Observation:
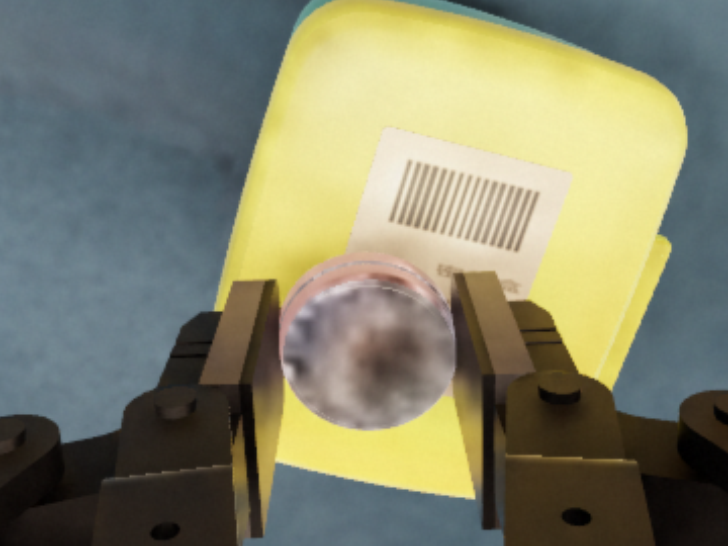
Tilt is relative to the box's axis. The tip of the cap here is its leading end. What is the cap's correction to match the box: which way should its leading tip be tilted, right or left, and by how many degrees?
Left, 3.7 degrees

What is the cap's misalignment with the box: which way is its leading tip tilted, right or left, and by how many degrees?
Right, 3.7 degrees

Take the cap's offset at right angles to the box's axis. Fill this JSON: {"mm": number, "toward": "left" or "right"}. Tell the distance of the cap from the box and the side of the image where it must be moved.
{"mm": 13.6, "toward": "right"}

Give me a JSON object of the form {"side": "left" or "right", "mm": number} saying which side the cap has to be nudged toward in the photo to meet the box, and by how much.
{"side": "right", "mm": 13.6}

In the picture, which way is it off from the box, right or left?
left
